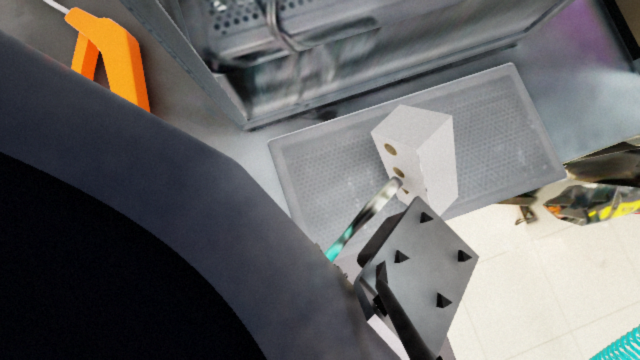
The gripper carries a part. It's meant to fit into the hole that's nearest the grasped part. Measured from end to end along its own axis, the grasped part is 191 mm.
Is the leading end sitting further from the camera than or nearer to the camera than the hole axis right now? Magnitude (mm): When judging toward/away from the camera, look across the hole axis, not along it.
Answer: Hard to tell from this view: probably between 5.0 mm nearer and 5.0 mm further. A closer look or another angle would help.
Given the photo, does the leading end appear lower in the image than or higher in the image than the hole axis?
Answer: lower
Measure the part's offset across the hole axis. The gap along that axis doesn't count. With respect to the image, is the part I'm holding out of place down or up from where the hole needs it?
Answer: down
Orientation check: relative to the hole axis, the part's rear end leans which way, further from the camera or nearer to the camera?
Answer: nearer
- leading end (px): (397, 180)
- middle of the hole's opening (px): (398, 172)
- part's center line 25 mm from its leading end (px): (378, 200)
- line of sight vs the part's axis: 62°
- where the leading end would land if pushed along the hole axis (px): (403, 174)
